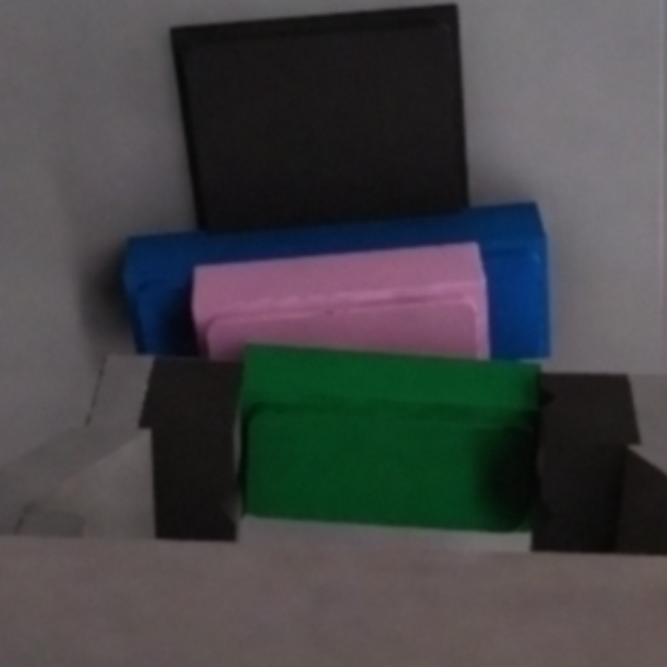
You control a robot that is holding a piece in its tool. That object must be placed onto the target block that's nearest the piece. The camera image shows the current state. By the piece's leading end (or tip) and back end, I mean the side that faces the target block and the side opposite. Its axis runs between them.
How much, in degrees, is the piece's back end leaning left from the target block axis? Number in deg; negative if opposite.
4.5
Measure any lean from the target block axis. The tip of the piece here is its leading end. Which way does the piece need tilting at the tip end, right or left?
Left
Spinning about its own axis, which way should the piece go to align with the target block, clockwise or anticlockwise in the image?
It should go anticlockwise.
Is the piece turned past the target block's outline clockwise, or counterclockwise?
clockwise
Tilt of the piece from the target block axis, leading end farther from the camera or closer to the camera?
Closer
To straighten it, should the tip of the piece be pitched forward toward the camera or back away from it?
The tip should be pitched back away from the camera.
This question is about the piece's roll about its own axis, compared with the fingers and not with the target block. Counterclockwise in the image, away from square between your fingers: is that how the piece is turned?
No
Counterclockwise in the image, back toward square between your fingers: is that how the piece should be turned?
Yes
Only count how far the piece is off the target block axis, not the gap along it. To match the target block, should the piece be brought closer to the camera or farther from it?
Closer
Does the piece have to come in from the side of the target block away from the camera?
Yes
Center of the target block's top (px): (345, 366)
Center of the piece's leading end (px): (389, 414)
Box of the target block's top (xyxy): [202, 298, 484, 432]
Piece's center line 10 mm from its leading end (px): (388, 466)
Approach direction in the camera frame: [-0.09, -0.55, 0.83]
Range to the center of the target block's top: 21.2 cm
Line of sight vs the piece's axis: 32.9°
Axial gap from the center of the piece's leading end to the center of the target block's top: 4.3 mm
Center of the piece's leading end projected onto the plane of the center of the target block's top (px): (387, 395)
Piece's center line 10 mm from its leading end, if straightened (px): (395, 463)
